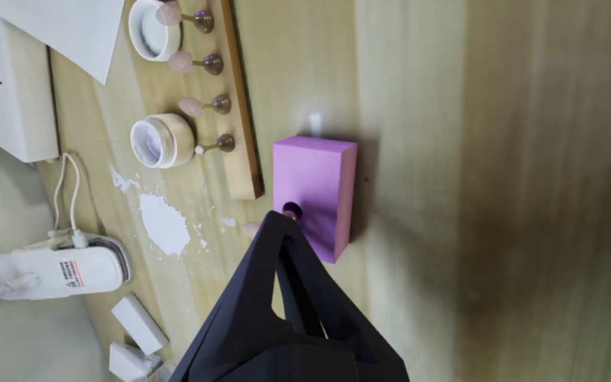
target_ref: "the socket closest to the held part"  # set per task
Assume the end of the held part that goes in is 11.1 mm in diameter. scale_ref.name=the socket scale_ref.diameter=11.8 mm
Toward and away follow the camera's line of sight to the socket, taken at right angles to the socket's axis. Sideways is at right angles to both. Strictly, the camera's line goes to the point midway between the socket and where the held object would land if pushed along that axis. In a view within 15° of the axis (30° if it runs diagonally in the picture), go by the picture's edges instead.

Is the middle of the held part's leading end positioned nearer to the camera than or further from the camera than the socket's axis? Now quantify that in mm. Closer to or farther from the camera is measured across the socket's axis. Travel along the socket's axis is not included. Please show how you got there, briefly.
Leading end at [289, 221], socket at [292, 212]
Gap along the axis ≈ 2.8 mm
Pushed straight in, it lands at [292, 219]
Its miss has a component of 3.8 px further from the camera
Scale that way ≈ 1.54 px/mm
Offset = 3.8 / 1.54 = 2.5 mm
Answer: Further, 2.5 mm
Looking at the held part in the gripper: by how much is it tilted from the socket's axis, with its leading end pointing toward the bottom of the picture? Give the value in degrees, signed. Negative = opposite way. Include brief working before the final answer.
Leading end at [289, 221]
20 mm back along its center line: [262, 229]
If it were straight, that would be at [268, 238]
The difference has a component of 10.6 px toward the top of the picture
At about 2.18 px/mm, that's 10.6 / 2.18 = 4.9 mm
Its back end leans asin(4.9 / 20) = 14° that way, so its leading end points toward the bottom of the picture
Answer: 14
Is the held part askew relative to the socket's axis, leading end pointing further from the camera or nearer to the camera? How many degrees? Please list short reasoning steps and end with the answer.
Leading end at [289, 221]
20 mm back along its center line: [262, 229]
If it were straight, that would be at [268, 238]
The difference has a component of 0.2 px further from the camera
At about 1.63 px/mm, that's 0.2 / 1.63 = 0.1 mm
Its back end leans asin(0.1 / 20) = 0° that way
Answer: 0°
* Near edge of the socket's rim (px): [299, 206]
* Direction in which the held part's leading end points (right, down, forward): [0.58, -0.10, 0.81]
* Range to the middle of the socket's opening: 15.6 cm
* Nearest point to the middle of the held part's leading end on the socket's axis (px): [289, 214]
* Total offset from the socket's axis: 3.7 mm
